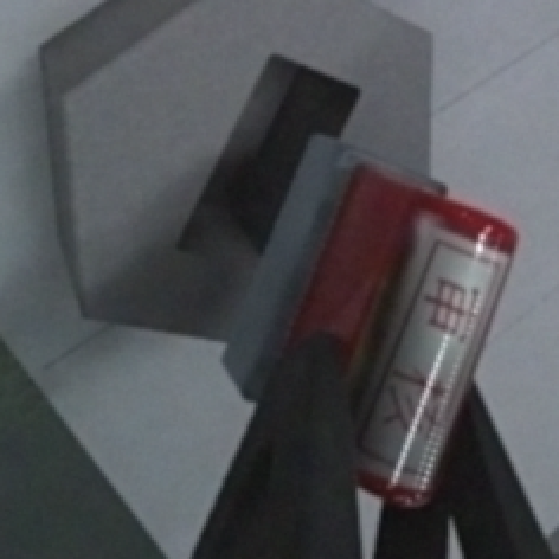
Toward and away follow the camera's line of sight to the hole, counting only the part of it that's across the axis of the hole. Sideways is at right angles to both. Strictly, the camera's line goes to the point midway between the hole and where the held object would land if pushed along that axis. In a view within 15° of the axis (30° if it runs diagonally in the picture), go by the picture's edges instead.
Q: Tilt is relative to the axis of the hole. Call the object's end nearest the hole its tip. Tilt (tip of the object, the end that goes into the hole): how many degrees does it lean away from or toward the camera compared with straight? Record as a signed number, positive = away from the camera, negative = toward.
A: 17°

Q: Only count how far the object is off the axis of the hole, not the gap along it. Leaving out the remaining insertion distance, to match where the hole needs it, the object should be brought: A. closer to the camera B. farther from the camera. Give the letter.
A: A

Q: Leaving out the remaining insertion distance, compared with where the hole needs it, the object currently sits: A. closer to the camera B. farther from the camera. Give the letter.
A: B

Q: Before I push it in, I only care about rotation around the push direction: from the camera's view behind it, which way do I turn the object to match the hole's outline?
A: Counterclockwise

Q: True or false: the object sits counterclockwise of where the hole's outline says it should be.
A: False.

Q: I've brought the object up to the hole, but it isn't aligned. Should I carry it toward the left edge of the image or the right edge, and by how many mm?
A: The right edge, 5.4 mm

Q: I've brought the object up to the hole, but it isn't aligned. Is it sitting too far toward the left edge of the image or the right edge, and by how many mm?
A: The left edge, 5.4 mm
